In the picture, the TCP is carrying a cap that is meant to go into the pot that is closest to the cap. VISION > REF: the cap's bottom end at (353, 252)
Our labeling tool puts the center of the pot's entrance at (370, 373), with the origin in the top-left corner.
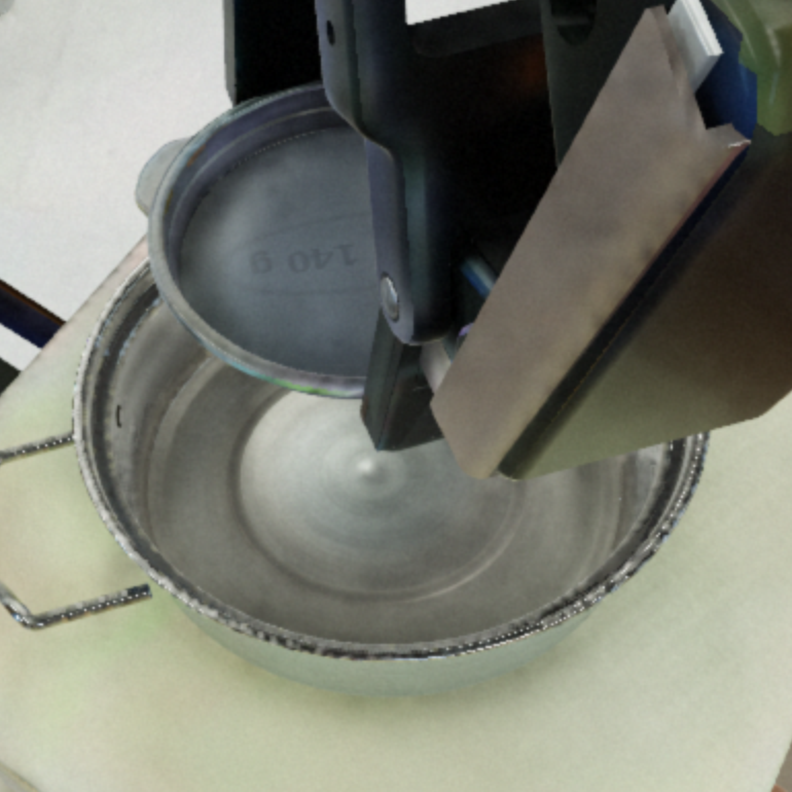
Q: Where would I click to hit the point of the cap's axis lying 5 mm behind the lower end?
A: (354, 232)
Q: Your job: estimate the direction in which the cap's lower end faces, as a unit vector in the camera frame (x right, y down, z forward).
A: [0.14, 0.54, 0.83]
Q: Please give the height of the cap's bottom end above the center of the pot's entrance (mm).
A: 10.5
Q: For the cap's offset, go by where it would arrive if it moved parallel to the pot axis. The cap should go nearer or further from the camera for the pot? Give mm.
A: Nearer, 17.2 mm.
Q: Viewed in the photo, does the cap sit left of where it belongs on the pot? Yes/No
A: Yes
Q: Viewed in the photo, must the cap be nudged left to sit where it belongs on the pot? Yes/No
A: No
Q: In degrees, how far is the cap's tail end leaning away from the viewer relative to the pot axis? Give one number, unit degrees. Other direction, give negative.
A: -4
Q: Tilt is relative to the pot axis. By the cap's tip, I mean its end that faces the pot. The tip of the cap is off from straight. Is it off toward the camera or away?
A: away
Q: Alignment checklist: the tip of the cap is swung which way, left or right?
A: left
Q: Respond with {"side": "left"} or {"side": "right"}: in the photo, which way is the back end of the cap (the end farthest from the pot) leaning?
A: {"side": "right"}
